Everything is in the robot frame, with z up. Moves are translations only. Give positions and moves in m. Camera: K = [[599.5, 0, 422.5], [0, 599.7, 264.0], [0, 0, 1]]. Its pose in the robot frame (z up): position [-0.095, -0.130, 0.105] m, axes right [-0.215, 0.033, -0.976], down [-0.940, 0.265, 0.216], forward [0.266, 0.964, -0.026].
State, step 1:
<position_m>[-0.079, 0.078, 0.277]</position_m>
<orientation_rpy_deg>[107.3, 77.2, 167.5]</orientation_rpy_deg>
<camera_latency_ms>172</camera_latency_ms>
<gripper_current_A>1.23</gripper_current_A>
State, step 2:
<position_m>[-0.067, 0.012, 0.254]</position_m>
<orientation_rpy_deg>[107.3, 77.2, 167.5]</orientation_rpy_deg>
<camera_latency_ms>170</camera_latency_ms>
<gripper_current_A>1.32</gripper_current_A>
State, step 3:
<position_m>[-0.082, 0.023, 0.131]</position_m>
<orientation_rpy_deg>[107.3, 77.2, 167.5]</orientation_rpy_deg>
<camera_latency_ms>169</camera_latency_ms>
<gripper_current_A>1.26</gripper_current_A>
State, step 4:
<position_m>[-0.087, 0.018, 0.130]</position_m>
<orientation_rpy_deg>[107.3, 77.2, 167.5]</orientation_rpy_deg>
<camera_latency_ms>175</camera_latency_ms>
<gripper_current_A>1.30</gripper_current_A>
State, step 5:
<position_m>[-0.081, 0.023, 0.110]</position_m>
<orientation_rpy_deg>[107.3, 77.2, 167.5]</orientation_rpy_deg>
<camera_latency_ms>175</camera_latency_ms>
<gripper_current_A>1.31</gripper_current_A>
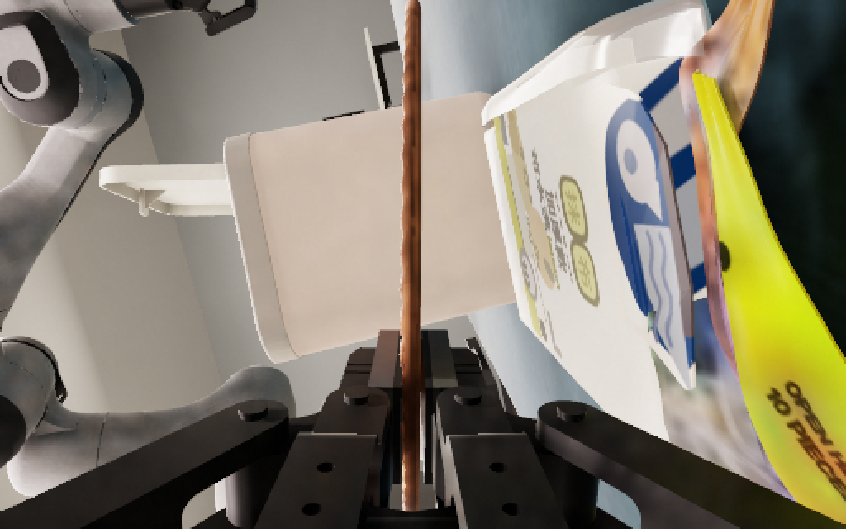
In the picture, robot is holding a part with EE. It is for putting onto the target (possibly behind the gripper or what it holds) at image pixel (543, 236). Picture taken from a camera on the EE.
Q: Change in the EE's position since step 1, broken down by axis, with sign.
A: [-0.002, -0.055, -0.167]
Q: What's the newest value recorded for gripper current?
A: 1.31 A
